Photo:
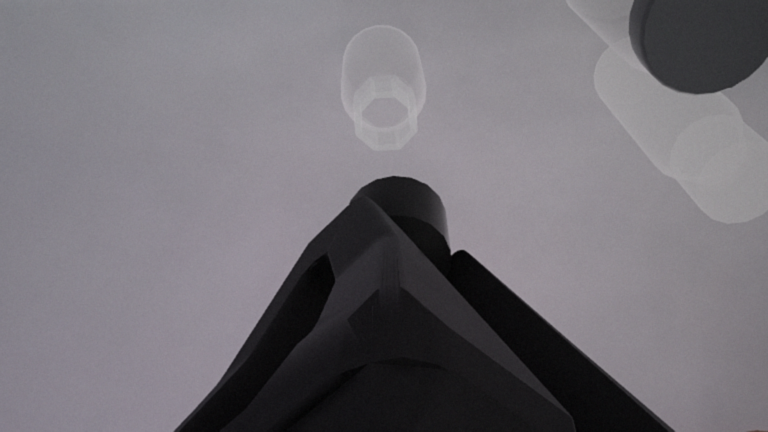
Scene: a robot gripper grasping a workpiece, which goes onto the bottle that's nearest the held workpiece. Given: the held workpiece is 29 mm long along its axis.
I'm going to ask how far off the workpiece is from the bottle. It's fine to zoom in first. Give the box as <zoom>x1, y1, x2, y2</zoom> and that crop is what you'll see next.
<zoom>270, 60, 530, 320</zoom>
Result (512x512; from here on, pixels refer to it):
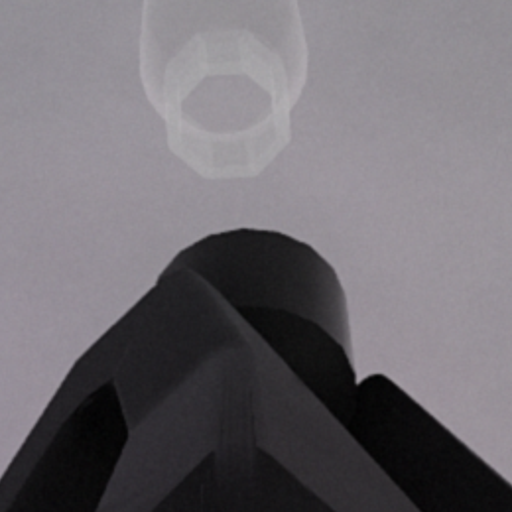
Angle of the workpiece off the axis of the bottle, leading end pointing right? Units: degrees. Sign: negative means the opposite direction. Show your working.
Leading end at (248, 313)
10 mm back along its center line: (250, 376)
If it were straight, that would be at (252, 366)
The difference has a component of 2.3 px left
At about 11.45 px/mm, that's 2.3 / 11.45 = 0.2 mm
Its tail end leans asin(0.2 / 10) = 1° that way, so its leading end points right
Answer: 1
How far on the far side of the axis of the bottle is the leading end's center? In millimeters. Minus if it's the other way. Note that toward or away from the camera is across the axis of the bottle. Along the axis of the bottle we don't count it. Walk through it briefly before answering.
Leading end at (248, 313), bottle at (228, 121)
Gap along the axis ≈ 29.0 mm
Pushed straight on, it lands at (238, 191)
Its miss has a component of 70.1 px farther from the camera
Scale that way ≈ 8.63 px/mm
Offset = 70.1 / 8.63 = 8.1 mm
Answer: 8.1
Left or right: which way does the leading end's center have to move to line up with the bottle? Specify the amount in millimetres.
Left, 0.5 mm
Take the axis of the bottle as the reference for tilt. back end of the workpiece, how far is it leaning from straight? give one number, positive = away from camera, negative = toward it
+6°
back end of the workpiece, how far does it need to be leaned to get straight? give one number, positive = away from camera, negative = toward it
-6°
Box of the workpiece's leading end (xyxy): [149, 228, 346, 393]
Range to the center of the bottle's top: 17.0 cm
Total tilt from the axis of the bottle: 6°
